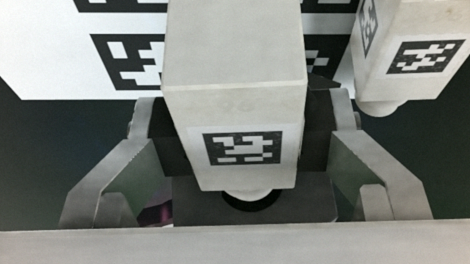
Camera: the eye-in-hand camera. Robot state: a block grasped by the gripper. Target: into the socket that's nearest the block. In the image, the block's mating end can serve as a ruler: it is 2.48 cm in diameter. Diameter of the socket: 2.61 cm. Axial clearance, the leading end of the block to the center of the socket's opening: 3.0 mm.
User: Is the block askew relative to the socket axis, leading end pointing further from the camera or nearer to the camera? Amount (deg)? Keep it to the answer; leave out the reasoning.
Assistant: nearer, 5°
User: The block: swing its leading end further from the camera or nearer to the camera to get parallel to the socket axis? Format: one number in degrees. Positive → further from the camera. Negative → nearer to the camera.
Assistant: 5
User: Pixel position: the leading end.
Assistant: (250, 176)
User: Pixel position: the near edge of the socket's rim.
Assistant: (253, 212)
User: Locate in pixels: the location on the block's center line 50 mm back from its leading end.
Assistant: (242, 110)
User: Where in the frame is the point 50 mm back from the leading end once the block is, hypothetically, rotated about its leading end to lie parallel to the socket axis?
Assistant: (244, 122)
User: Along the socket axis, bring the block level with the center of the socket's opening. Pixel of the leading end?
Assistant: (250, 179)
